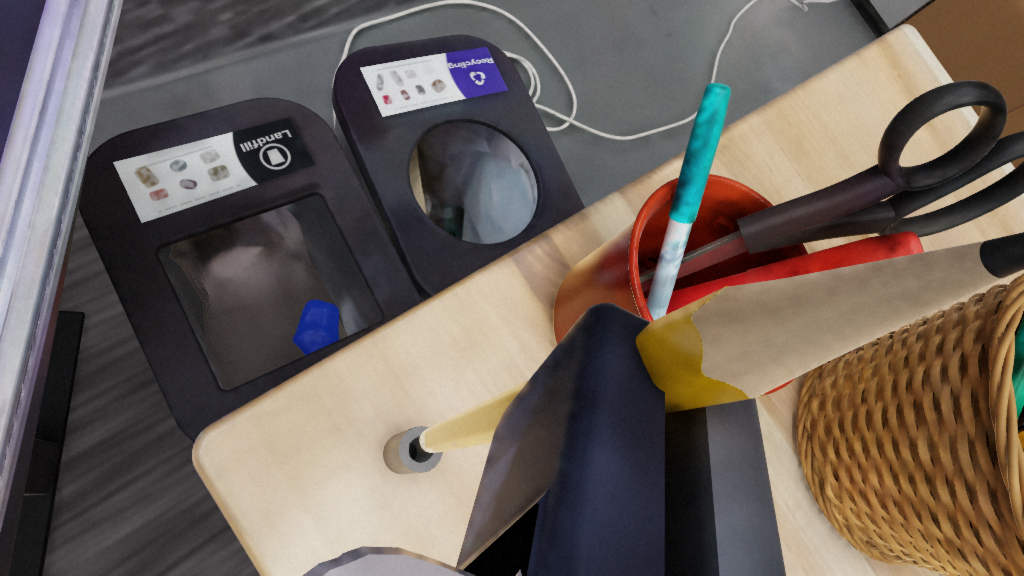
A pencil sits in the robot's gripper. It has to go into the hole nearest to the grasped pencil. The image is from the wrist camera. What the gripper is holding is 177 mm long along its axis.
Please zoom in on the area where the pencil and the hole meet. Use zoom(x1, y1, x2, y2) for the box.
zoom(360, 390, 480, 510)
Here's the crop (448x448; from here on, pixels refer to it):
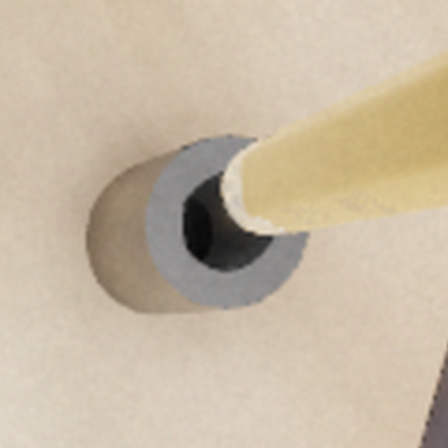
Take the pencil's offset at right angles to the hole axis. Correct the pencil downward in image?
Yes
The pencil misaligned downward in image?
No
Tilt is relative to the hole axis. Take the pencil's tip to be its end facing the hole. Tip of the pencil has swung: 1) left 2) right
2
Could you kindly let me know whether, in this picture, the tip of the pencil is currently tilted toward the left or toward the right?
The tip is tilted toward the right.
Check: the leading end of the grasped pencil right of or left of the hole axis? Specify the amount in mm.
left, 5 mm
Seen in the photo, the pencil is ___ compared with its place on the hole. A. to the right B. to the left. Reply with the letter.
B
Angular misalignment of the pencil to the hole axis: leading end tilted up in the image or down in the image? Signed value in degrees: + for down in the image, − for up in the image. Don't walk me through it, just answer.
-1
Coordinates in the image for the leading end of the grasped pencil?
[267, 187]
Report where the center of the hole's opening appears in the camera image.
[228, 221]
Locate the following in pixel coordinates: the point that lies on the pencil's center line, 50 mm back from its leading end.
[378, 151]
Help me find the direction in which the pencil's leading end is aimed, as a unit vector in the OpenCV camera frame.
[-0.26, 0.28, 0.92]
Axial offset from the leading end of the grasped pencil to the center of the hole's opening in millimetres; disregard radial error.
Unclear from nearly end-on: about 21 to 45 mm. A look from the side would settle it.
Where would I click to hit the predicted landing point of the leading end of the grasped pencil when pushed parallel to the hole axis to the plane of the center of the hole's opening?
[182, 210]
